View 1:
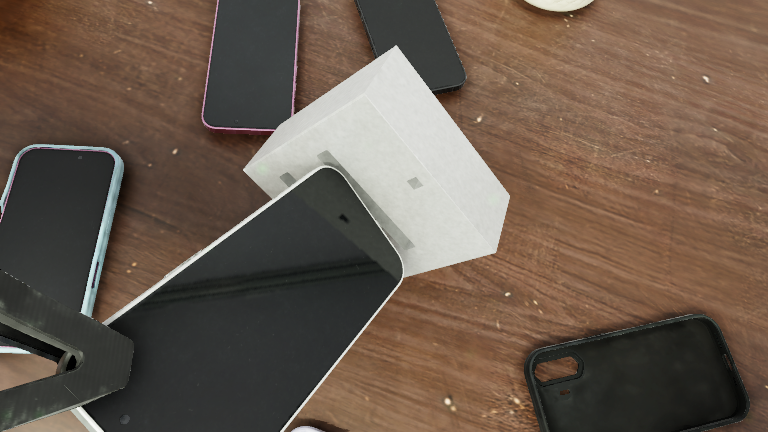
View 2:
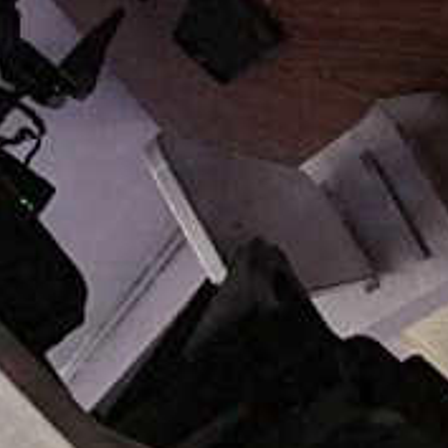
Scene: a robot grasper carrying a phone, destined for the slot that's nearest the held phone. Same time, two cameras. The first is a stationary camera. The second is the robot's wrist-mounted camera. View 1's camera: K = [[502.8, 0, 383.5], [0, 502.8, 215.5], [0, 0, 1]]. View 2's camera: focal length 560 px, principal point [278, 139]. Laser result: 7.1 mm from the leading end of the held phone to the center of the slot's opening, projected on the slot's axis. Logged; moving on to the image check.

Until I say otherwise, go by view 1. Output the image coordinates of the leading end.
[368, 217]

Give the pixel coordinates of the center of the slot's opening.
[368, 203]

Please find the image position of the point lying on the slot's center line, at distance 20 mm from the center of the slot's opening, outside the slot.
[354, 230]

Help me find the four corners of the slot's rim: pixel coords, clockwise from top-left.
[316, 155], [327, 149], [416, 246], [404, 250]

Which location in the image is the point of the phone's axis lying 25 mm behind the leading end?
[341, 243]

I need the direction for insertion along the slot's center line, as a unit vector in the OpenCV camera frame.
[0.33, -0.68, 0.65]

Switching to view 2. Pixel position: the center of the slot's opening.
[346, 233]

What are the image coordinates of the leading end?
[337, 225]

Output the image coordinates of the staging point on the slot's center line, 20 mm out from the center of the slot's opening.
[328, 225]

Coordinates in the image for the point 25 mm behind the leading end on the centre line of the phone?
[321, 224]

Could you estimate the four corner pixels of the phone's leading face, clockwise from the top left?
[304, 187], [314, 179], [372, 265], [361, 273]

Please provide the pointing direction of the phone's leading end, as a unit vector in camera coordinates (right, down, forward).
[0.42, 0.16, 0.89]

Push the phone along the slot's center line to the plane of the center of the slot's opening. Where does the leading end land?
[343, 227]

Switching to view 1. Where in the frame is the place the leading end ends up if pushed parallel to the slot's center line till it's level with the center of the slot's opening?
[373, 208]

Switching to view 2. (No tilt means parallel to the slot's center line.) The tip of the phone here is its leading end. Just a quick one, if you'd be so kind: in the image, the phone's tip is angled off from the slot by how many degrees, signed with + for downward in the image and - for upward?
-7°

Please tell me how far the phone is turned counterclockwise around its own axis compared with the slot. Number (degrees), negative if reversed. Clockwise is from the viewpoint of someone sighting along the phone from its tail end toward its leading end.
+4

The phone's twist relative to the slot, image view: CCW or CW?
CCW

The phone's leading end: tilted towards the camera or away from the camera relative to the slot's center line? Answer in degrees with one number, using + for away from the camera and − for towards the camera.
+13

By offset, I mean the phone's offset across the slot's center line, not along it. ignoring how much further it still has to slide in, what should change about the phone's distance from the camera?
make it closer

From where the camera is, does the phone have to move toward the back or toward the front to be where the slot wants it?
front

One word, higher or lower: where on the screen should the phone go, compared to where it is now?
lower

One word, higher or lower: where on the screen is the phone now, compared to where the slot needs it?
higher
